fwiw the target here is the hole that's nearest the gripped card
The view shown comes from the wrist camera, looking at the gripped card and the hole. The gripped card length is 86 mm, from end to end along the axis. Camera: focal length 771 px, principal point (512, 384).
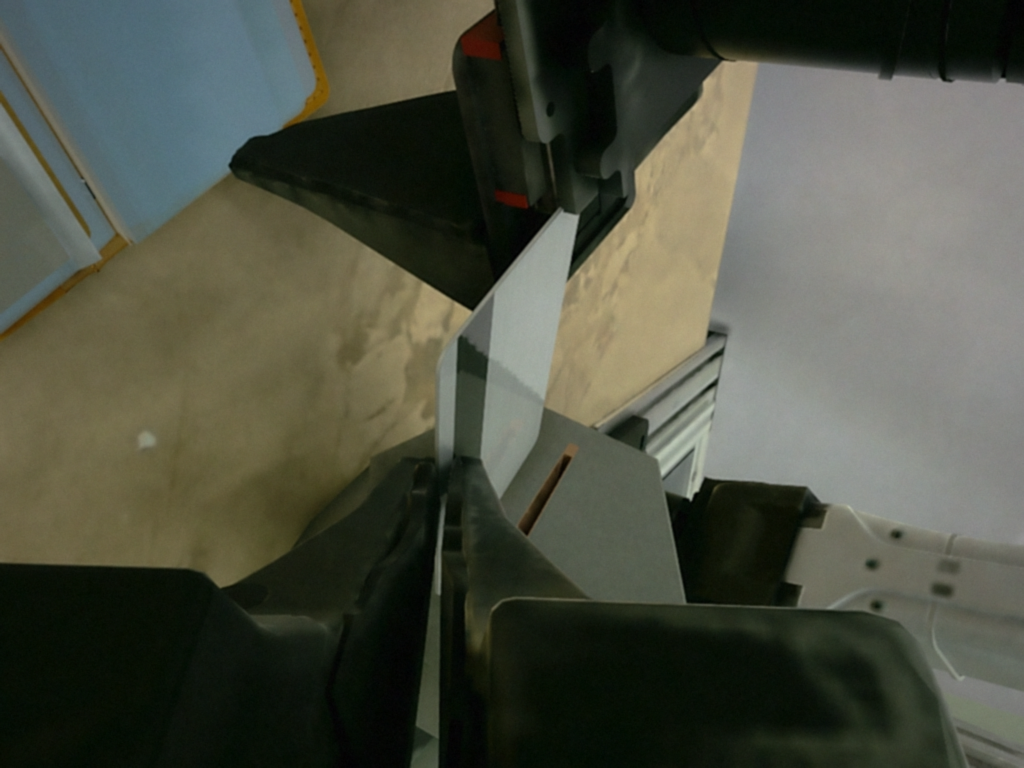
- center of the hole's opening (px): (521, 532)
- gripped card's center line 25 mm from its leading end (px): (496, 457)
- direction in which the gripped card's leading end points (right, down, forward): [-0.08, 0.64, 0.77]
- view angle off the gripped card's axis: 30 deg

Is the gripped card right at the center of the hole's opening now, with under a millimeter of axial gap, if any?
no
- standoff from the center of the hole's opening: 5 mm
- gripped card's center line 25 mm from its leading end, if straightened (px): (497, 459)
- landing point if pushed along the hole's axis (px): (489, 521)

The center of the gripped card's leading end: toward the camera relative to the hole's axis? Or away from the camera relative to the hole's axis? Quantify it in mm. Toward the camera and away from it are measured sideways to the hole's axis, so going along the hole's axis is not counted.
away, 2 mm

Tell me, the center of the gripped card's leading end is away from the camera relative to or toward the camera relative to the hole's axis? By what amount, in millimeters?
away, 2 mm

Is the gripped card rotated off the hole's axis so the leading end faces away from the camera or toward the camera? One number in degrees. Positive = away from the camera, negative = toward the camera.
-1

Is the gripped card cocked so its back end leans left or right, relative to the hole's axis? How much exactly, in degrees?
left, 1 deg

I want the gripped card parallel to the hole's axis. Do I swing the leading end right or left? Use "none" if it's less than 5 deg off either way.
none
